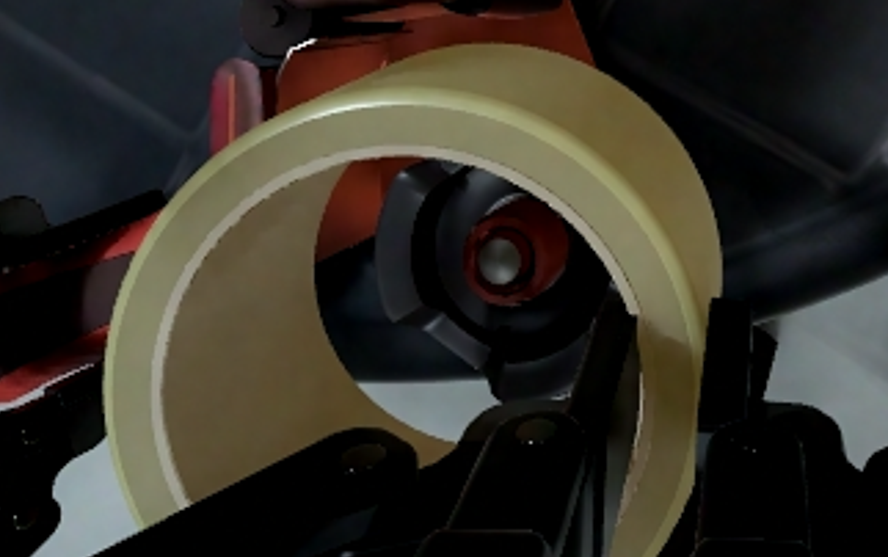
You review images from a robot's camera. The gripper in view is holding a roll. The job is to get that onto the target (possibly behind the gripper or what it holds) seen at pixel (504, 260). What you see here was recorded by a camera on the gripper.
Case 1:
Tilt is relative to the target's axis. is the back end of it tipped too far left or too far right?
right
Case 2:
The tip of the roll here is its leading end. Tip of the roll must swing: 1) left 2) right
2
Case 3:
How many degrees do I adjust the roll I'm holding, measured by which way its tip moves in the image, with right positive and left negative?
7°
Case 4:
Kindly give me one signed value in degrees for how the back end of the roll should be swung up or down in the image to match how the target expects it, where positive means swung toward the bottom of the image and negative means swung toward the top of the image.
-6°
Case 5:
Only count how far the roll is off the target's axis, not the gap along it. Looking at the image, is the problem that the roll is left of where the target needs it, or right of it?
It's right of it.
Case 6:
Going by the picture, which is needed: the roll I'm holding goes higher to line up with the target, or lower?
lower
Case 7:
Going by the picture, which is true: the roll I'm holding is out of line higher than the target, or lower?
higher
